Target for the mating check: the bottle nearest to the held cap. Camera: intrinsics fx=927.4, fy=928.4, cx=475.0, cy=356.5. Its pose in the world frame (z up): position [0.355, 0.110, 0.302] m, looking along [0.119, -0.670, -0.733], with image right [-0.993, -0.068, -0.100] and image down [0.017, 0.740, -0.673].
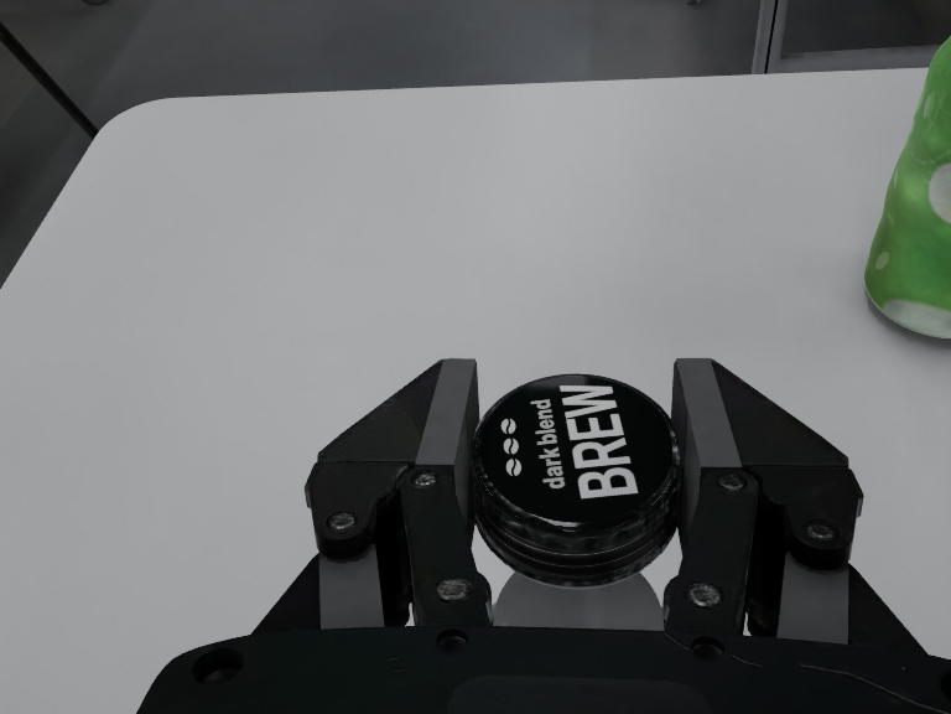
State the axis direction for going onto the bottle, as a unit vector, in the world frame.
[0.00, 0.00, -1.00]
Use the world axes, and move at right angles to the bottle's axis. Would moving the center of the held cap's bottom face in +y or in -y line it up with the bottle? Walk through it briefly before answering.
Move right ≈ -0.4 mm, along [-1.00, -0.03, 0.00]
Move away from the camera ≈ -12.1 mm, along [0.03, -1.00, 0.00]
y: -0.4 × -0.03 + -12.1 × -1.0 = 12.1 mm
Final answer: +y
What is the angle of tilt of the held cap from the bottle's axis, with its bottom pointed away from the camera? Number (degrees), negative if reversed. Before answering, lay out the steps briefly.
If it were straight, the held cap would be seen about 33° from end-on
It's seen about 37° from end-on
Its tail end leans 37 - 33 = 4° away from the camera, so its bottom points toward the camera
Final answer: -4
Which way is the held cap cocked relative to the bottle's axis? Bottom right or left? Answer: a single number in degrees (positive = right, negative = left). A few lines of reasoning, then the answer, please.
Bottom at (575, 505)
10 mm back along its center line: (574, 471)
If it were straight, that would be at (574, 474)
The difference has a component of 1.0 px right
At about 5.54 px/mm, that's 1.0 / 5.54 = 0.2 mm
Its tail end leans asin(0.2 / 10) = 1° that way, so its bottom points left
Final answer: -1
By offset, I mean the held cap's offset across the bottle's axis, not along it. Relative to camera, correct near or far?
Near
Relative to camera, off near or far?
Far
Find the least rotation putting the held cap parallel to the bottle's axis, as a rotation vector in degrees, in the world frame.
[-4, 1, 0]
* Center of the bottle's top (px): (577, 621)
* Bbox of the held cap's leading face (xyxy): [475, 430, 677, 593]
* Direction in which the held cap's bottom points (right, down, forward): [0.08, 0.72, 0.69]
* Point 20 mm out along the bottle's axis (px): (575, 570)
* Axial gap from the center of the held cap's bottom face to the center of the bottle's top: 22.7 mm
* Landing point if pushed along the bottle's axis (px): (577, 566)
